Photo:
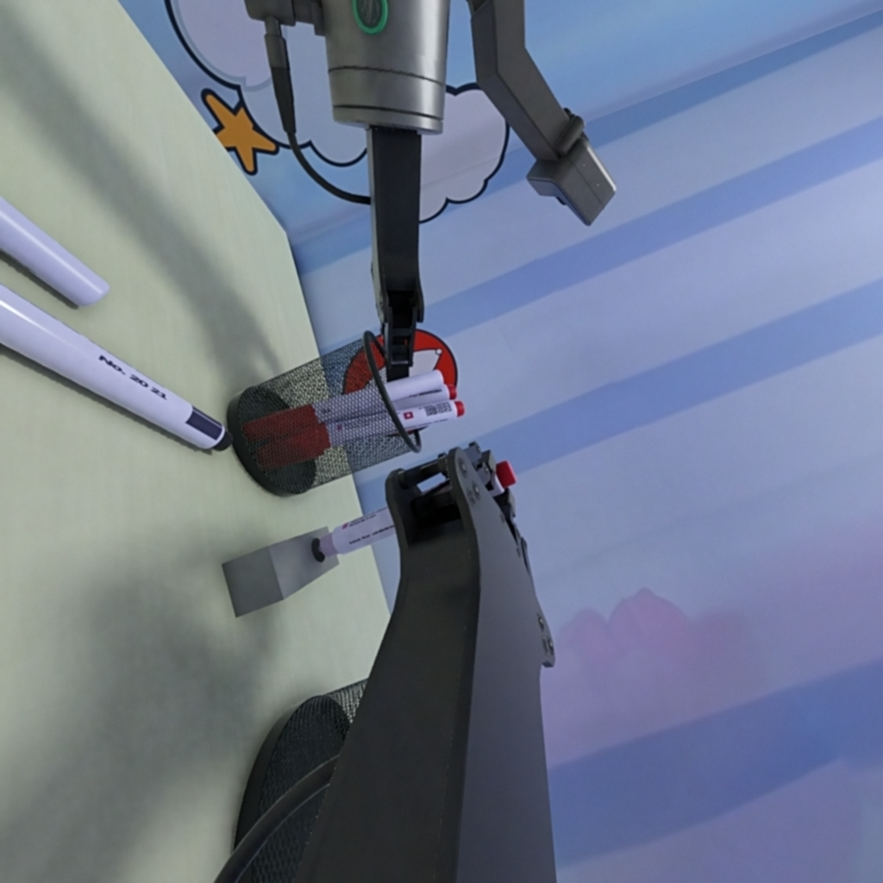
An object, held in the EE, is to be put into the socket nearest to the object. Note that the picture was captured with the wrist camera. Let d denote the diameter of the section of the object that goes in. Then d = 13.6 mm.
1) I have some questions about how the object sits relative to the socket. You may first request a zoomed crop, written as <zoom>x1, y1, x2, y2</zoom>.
<zoom>290, 470, 410, 590</zoom>
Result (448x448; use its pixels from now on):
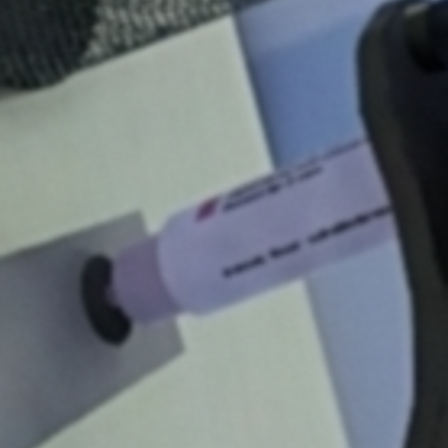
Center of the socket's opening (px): (107, 299)
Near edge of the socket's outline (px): (83, 308)
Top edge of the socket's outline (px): (94, 253)
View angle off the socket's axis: 61°
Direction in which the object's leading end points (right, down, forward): [-0.89, 0.40, 0.22]
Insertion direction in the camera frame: [-0.93, 0.37, 0.06]
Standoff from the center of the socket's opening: 1 mm
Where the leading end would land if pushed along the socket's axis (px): (101, 300)
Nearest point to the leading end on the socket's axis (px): (115, 296)

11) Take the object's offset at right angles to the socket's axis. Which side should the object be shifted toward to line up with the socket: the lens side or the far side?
the far side

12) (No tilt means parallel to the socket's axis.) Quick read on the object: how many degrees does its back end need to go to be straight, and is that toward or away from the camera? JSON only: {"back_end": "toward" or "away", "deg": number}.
{"back_end": "away", "deg": 9}
